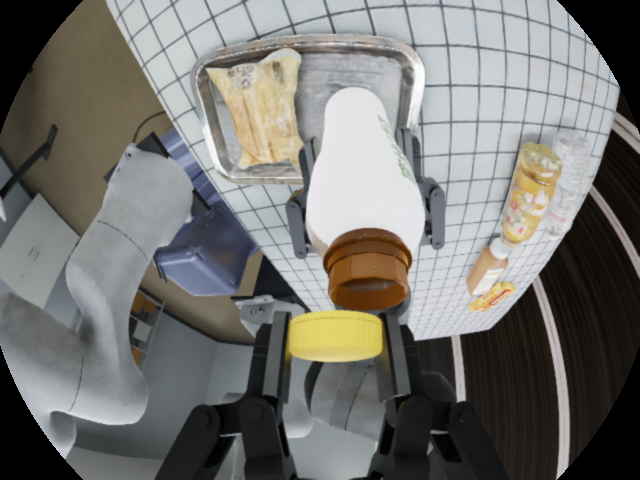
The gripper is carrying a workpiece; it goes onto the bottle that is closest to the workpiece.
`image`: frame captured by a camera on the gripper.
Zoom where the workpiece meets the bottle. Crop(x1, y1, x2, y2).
crop(220, 230, 450, 460)
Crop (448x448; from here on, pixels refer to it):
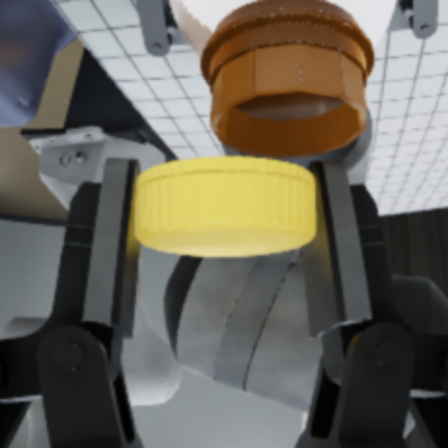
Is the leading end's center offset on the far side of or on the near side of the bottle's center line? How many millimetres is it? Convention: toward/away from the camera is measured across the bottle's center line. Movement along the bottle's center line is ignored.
Far side, 9.9 mm
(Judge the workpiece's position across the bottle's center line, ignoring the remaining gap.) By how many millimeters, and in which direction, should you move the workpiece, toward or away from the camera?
9.9 mm toward the camera
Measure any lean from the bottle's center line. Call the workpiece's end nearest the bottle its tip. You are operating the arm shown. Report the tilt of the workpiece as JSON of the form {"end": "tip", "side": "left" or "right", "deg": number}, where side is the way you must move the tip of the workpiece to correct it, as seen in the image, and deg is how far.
{"end": "tip", "side": "right", "deg": 3}
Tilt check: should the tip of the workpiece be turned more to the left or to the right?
right
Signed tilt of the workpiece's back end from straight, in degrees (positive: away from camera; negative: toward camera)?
+2°
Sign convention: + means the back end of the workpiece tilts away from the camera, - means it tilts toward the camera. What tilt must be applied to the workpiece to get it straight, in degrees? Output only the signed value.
-2
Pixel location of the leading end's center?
[225, 186]
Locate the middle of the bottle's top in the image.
[289, 128]
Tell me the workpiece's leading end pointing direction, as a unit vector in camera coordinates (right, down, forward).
[0.03, -0.79, 0.61]
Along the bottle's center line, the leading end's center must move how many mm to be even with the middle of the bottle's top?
9.8 mm
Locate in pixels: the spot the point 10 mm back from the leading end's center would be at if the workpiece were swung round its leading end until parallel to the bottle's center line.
[222, 228]
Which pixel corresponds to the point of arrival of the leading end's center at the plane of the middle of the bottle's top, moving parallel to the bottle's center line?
[227, 146]
